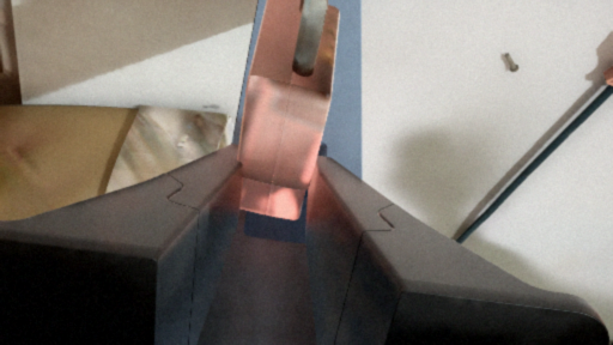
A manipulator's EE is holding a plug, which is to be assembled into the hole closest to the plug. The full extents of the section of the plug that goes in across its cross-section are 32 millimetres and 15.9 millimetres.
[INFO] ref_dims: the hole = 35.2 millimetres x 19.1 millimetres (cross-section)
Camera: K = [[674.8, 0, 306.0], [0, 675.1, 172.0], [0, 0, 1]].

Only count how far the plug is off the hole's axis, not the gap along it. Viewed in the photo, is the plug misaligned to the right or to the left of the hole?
Left

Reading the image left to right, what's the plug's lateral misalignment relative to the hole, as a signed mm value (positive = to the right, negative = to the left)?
-4.1 mm

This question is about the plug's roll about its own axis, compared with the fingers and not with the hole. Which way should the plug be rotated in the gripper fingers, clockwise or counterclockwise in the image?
Counterclockwise

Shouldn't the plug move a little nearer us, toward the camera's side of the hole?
No

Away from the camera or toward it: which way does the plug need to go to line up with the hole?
away

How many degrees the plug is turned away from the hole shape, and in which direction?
2° clockwise

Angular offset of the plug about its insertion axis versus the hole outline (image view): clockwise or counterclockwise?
clockwise

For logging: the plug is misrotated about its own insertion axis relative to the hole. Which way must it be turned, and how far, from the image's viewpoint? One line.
counterclockwise 2 degrees
